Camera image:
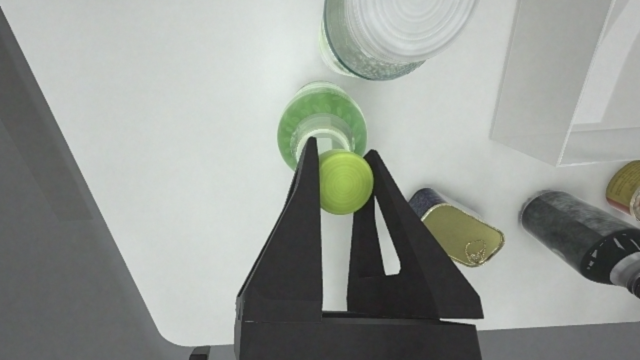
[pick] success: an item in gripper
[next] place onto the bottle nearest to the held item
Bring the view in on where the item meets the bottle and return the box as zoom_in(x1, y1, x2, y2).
zoom_in(270, 120, 400, 250)
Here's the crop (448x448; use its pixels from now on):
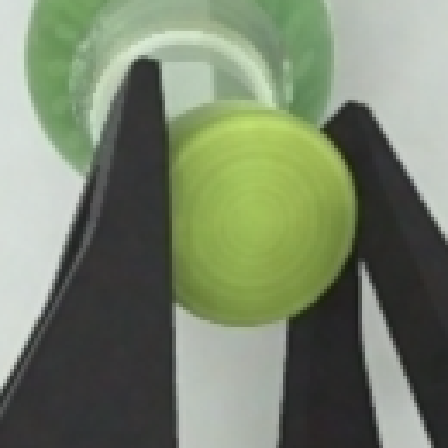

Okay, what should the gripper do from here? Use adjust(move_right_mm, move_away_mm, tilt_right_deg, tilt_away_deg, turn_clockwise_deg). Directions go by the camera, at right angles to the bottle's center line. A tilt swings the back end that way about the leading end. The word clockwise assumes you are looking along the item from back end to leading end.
adjust(-5.4, -6.4, -13, 10, 0)
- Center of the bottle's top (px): x=183, y=144
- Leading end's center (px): x=230, y=205
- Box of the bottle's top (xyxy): [99, 60, 267, 221]
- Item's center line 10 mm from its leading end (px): x=251, y=220
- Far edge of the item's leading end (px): x=247, y=303
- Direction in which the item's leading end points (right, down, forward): [-0.21, -0.21, 0.95]
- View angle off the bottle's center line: 20 degrees
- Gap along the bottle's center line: 10.2 mm
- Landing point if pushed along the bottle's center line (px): x=224, y=178
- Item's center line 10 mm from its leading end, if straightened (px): x=236, y=236
